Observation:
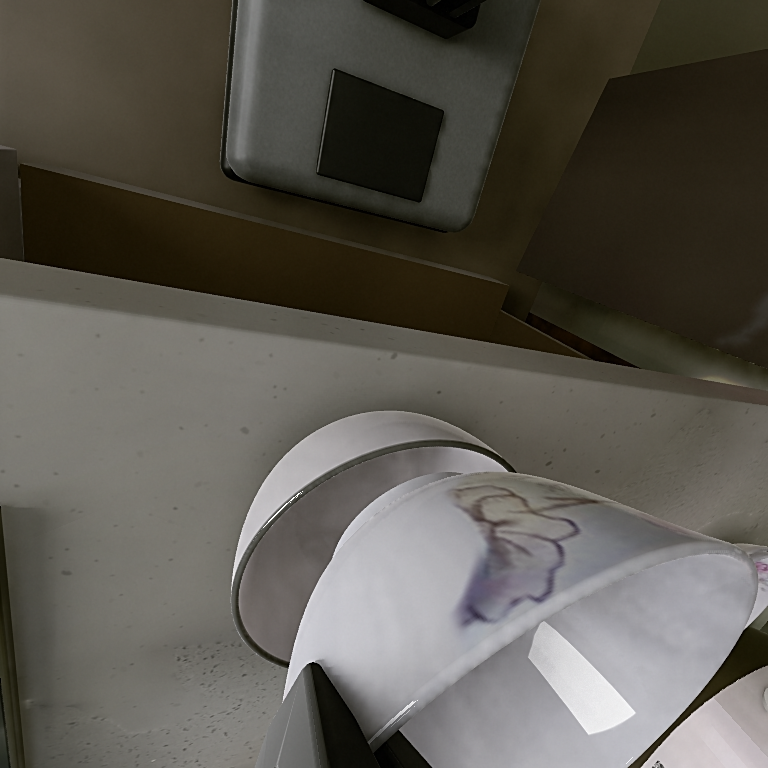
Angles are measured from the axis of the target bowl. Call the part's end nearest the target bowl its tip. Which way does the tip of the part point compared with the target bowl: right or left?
Left

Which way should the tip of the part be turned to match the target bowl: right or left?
Right

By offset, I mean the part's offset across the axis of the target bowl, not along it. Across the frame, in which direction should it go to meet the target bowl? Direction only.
left

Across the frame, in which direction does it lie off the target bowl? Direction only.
right

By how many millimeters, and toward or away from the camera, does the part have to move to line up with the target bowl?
18.8 mm away from the camera.

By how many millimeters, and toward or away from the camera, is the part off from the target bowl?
18.8 mm toward the camera.

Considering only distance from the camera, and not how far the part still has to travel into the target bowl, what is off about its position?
It is too close to the camera
